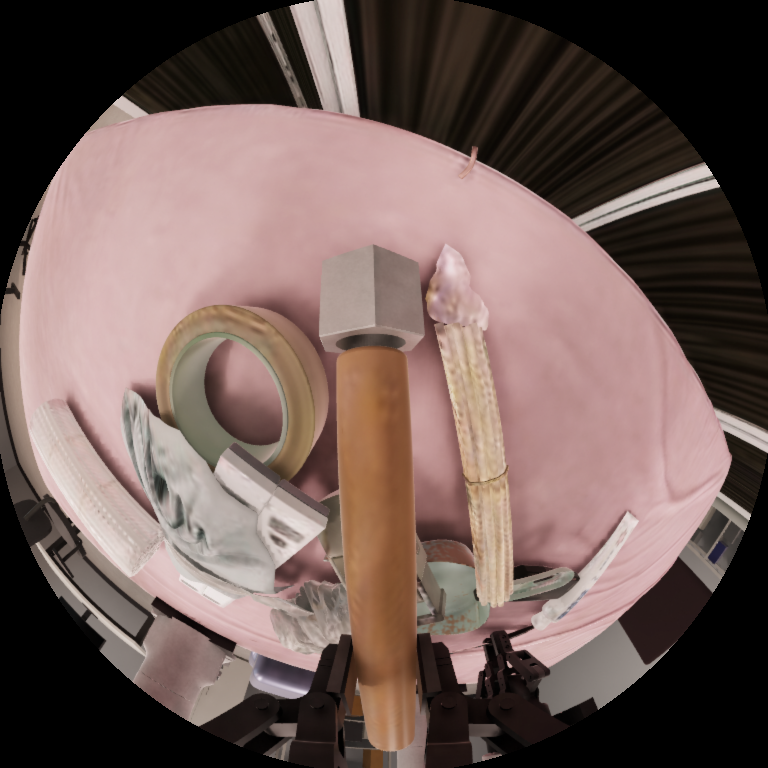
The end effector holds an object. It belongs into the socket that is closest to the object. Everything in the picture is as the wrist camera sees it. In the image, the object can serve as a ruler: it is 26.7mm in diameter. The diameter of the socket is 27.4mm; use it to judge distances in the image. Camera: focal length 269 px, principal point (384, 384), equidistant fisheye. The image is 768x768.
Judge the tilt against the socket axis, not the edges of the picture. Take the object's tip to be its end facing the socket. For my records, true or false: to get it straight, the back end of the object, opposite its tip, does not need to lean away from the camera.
False
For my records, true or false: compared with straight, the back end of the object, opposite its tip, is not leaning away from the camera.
True
